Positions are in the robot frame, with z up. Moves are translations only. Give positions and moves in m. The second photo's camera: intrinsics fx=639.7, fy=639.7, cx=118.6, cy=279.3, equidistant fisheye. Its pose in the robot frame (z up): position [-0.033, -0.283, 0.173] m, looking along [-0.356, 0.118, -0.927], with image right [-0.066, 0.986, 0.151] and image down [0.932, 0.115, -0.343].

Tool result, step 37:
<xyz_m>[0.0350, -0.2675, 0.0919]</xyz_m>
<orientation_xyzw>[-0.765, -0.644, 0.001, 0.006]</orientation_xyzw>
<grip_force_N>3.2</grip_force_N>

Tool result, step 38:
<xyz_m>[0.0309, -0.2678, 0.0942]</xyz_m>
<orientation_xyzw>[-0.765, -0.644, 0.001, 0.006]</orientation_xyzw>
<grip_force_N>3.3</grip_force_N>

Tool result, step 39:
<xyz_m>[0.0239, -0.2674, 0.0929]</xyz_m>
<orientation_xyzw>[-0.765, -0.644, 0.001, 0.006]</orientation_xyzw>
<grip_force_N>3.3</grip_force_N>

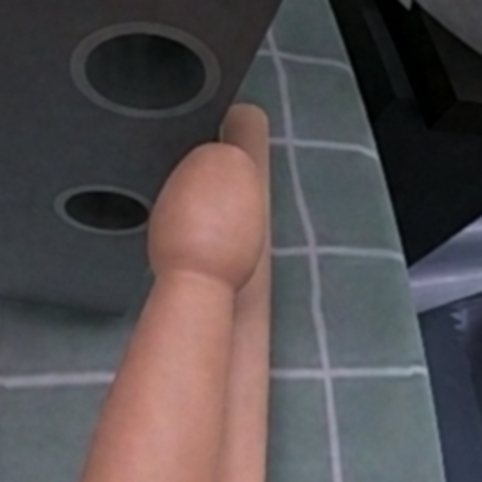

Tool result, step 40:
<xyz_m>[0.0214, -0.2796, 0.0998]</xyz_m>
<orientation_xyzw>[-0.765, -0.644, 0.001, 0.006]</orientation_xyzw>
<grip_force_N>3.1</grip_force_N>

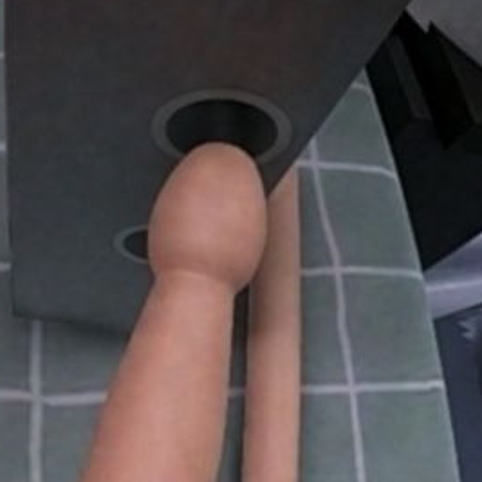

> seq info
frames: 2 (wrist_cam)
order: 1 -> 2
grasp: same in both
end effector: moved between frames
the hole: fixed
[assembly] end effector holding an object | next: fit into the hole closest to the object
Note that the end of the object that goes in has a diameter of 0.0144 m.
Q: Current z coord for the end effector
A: 0.0998 m
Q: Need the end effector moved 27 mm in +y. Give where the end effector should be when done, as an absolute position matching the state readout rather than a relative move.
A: [0.0214, -0.2526, 0.0998]
